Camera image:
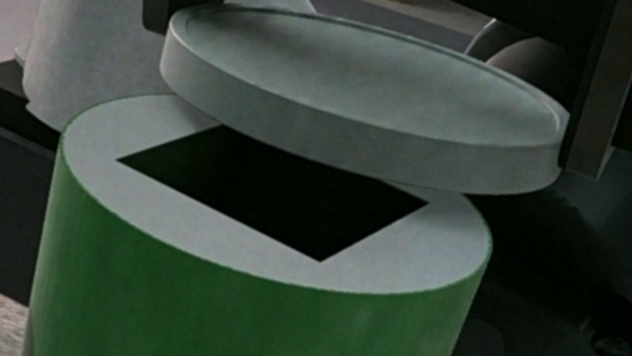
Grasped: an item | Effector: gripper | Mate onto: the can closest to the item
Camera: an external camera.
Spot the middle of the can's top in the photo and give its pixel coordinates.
(278, 179)

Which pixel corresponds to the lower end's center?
(358, 112)

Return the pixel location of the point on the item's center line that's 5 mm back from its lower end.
(366, 83)

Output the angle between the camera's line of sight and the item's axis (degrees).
75°

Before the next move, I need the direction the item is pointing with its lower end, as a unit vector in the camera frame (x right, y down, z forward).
[-0.22, 0.88, 0.43]

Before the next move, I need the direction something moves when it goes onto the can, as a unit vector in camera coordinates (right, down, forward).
[-0.20, 0.85, 0.48]

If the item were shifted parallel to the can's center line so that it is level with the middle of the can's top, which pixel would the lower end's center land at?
(353, 127)

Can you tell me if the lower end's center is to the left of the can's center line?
no

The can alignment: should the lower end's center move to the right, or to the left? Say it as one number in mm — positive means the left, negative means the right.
+9

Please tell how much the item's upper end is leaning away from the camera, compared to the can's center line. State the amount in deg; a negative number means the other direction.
+3

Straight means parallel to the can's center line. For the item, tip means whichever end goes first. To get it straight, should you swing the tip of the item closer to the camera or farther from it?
farther

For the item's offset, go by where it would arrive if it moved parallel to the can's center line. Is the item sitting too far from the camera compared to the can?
Yes

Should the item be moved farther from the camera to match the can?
No
